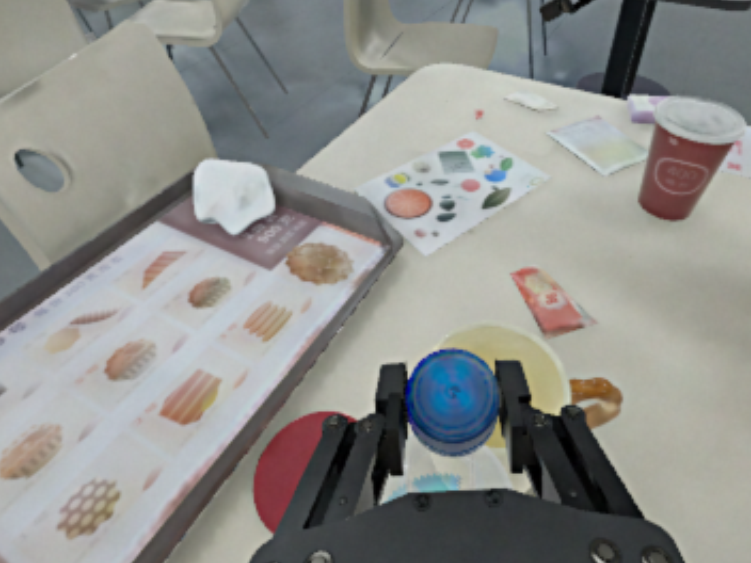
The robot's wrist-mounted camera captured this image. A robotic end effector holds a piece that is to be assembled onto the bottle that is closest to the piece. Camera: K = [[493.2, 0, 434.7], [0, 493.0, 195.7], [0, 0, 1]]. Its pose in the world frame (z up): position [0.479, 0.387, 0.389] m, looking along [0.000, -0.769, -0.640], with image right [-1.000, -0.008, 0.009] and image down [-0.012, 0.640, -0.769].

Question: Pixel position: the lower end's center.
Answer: (452, 408)
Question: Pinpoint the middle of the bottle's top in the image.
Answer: (441, 467)
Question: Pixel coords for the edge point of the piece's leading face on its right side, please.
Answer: (497, 412)
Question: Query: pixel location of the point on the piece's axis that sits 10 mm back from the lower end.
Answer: (452, 398)
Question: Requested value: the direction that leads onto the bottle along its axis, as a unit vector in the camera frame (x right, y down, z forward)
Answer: [-0.01, 0.77, 0.64]
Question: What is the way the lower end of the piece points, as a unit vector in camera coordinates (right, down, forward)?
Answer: [0.02, 0.67, 0.75]
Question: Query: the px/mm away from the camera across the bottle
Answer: 3.0
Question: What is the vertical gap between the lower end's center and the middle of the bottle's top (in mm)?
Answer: 18.4 mm
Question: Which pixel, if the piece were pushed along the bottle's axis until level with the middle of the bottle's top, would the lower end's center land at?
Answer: (450, 433)
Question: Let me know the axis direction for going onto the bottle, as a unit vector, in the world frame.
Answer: [0.00, 0.00, -1.00]
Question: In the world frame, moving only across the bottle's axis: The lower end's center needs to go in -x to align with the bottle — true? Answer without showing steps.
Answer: no
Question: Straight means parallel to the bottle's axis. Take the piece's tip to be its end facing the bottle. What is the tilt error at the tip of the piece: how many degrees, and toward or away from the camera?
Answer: 8.6° away from the camera
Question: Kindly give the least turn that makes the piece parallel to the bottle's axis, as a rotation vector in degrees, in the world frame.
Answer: [9, -2, 0]
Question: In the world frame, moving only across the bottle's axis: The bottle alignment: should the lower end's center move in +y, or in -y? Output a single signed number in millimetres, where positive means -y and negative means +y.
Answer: -12.1
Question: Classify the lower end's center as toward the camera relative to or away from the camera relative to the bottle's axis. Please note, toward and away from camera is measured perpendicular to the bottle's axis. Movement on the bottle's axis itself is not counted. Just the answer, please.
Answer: away
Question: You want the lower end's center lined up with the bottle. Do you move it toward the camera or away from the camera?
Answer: toward
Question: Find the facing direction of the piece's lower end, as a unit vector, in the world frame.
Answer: [-0.03, -0.15, -0.99]
